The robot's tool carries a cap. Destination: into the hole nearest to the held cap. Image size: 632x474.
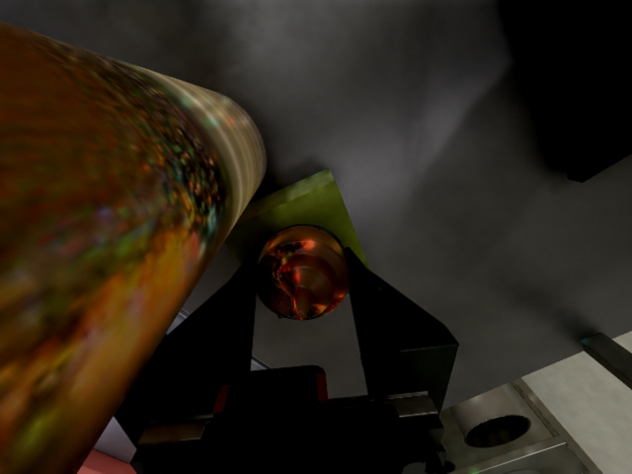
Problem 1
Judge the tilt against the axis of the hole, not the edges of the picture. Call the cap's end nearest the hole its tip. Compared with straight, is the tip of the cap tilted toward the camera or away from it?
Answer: The tip is tilted 5° away from the camera.
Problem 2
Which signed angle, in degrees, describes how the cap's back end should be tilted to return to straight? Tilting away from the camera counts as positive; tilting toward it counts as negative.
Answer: +5°
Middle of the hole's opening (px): [304, 262]
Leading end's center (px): [302, 265]
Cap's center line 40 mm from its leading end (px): [302, 304]
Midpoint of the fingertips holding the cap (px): [301, 268]
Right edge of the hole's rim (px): [346, 261]
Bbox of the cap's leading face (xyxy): [259, 225, 344, 300]
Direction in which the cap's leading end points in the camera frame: [-0.05, -0.38, 0.92]
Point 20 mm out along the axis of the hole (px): [304, 280]
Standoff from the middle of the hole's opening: 4.5 mm
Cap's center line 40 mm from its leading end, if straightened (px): [303, 309]
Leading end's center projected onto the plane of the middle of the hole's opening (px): [302, 262]
